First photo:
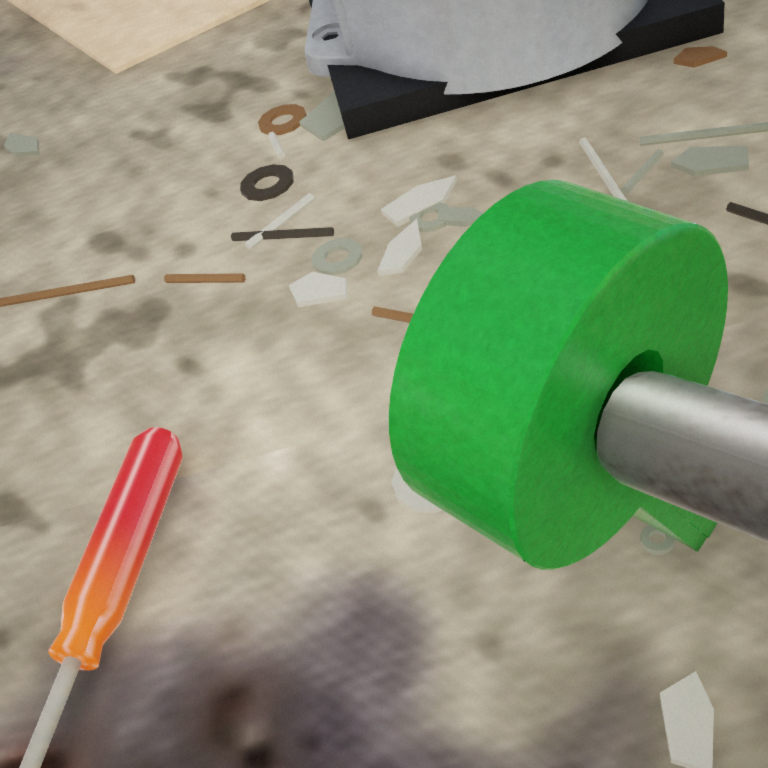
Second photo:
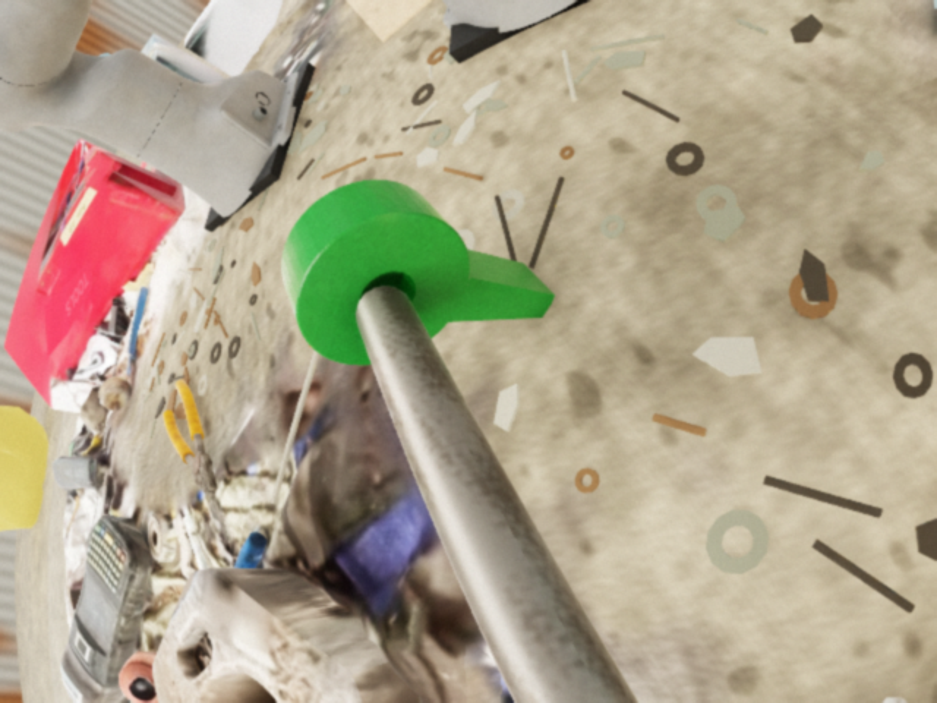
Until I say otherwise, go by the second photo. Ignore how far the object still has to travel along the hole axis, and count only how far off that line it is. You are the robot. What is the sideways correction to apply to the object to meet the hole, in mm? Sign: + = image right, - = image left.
+4 mm

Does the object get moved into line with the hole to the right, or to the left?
right

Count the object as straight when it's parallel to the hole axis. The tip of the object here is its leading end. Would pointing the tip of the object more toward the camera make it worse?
No

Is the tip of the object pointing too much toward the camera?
No

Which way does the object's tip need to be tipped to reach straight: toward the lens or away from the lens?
Toward the lens, by 9°.

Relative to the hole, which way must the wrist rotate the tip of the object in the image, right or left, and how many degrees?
Left, 3 degrees

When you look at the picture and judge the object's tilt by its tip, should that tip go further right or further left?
The tip should go further left.

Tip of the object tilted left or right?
Right

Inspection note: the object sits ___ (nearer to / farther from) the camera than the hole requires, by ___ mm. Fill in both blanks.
Farther from, 1 mm

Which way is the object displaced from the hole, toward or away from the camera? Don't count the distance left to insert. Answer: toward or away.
away
